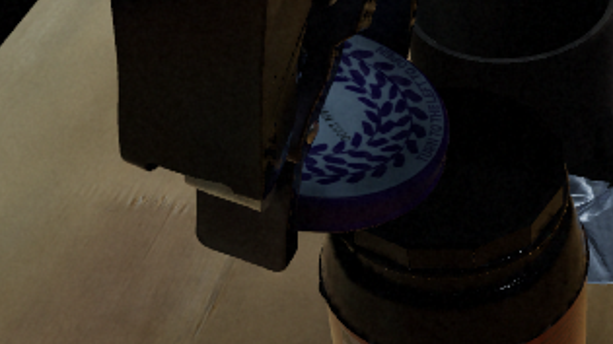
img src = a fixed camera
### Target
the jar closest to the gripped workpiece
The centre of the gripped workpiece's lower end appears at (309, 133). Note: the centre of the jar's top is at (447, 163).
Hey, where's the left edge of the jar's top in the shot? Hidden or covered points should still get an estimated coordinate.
(327, 178)
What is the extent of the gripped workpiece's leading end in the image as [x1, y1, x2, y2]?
[165, 47, 444, 234]
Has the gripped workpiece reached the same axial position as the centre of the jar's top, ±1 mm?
no
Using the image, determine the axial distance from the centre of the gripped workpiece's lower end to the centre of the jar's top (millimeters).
16 mm
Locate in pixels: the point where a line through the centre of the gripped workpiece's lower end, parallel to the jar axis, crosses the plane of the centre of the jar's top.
(317, 180)
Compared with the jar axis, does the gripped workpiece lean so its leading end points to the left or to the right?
left
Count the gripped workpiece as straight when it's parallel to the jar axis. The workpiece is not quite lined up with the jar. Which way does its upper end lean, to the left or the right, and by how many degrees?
To the right, 15°
